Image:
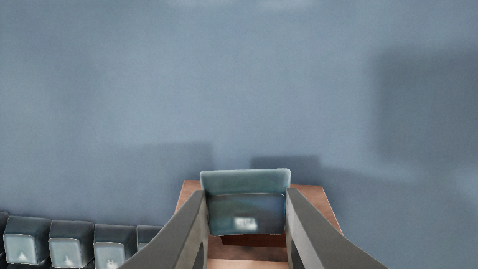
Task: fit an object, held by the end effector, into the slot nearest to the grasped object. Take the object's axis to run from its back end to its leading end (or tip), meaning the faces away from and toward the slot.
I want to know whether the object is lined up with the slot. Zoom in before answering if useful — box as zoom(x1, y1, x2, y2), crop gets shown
zoom(120, 19, 370, 269)
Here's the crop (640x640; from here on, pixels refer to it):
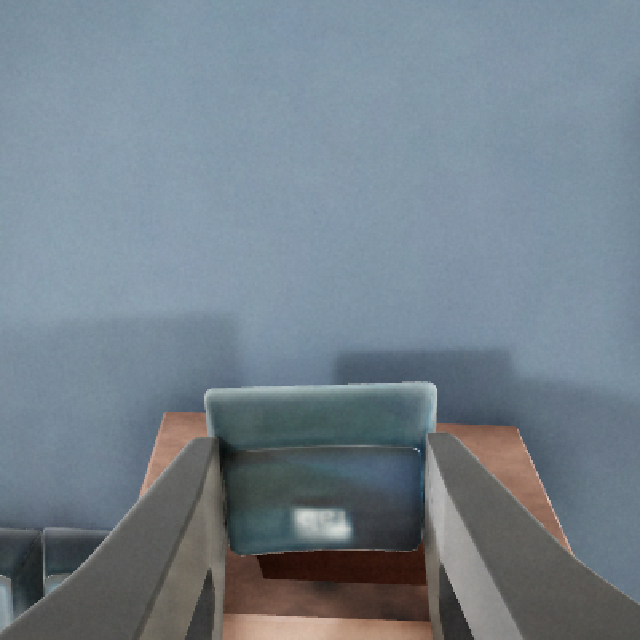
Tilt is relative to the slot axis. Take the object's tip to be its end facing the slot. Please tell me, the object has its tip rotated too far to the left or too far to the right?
Too far to the right.
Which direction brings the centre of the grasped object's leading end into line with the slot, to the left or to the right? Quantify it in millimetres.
right, 5 mm
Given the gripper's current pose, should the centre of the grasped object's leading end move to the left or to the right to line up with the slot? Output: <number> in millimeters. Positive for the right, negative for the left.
+5
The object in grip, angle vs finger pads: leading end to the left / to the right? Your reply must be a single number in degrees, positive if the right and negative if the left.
0
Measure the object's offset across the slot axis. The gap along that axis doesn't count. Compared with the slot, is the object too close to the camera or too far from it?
Too close
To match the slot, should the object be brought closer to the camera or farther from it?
Farther
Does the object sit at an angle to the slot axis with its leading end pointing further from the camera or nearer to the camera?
further
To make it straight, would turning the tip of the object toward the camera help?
Yes
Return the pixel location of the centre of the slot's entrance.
x=362, y=552
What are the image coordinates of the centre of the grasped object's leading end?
x=324, y=532
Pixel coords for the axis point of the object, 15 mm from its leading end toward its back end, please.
x=321, y=424
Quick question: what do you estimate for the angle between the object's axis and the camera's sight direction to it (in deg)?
54°
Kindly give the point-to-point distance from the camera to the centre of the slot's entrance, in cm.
12.9 cm
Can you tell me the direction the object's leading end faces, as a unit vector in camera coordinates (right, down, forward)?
[0.03, 0.92, 0.38]
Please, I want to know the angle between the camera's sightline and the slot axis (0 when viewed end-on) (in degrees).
56°
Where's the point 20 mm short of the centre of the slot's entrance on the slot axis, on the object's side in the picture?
x=373, y=410
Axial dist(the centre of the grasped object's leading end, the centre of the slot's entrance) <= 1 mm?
no
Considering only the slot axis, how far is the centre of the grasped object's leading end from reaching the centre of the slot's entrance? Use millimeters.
5 mm
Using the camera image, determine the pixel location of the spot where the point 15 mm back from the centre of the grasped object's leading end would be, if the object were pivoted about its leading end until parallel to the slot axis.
x=332, y=421
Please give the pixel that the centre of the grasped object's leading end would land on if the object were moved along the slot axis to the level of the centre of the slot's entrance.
x=322, y=566
